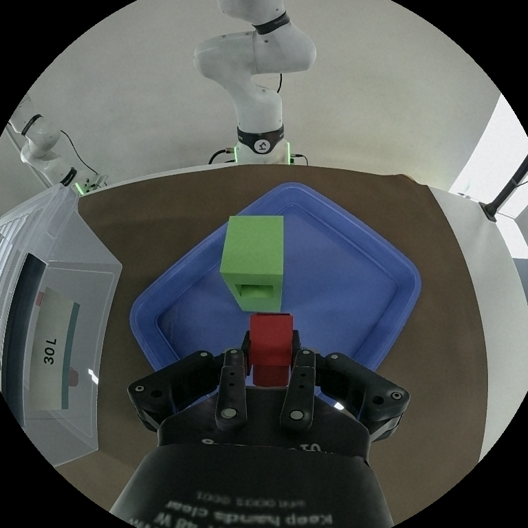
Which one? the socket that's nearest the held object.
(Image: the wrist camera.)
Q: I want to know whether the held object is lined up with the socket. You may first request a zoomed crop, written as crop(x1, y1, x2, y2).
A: crop(180, 210, 350, 380)
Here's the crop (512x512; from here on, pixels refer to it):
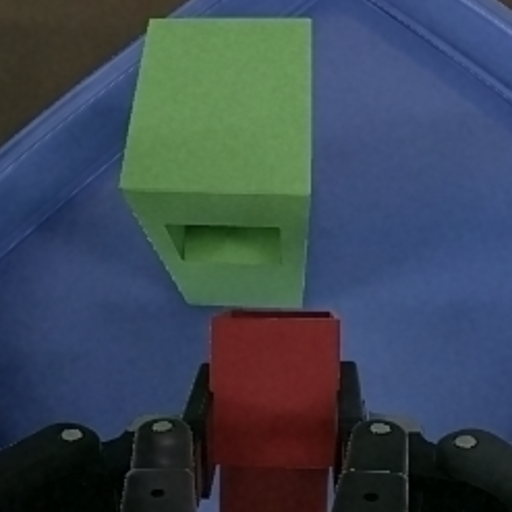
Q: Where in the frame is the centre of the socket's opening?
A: (226, 245)
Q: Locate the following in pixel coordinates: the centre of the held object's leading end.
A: (278, 314)
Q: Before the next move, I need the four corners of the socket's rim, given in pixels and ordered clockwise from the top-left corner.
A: (163, 223), (280, 227), (281, 264), (182, 261)
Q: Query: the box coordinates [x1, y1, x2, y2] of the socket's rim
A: [163, 223, 281, 264]
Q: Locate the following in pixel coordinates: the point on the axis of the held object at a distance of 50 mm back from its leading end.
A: (274, 490)
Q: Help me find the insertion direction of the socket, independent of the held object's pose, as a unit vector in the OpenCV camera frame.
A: [0.05, -0.88, 0.47]
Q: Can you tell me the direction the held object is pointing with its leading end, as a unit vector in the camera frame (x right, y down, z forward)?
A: [0.02, -0.98, 0.18]
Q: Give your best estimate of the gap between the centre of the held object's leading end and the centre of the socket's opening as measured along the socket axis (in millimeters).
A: 24.4 mm
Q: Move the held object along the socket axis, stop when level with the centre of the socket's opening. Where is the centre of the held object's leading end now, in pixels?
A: (281, 229)
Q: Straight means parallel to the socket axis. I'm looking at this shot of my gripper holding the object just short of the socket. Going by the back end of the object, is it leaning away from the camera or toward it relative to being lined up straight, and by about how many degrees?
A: Away from the camera, 17°
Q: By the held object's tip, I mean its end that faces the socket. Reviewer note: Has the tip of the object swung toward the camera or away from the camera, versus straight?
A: The tip has swung 17° toward the camera.
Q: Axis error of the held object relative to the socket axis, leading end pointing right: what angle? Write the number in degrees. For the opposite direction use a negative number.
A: -2
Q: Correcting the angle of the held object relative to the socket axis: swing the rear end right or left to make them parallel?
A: Left
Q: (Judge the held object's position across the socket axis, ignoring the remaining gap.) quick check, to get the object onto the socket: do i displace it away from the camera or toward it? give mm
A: away from the camera, 15.8 mm
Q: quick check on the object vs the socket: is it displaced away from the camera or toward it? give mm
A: toward the camera, 15.8 mm
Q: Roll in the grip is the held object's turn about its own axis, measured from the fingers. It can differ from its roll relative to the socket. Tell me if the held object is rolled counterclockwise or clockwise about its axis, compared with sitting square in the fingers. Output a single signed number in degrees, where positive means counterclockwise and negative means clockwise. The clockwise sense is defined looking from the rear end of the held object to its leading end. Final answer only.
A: 2
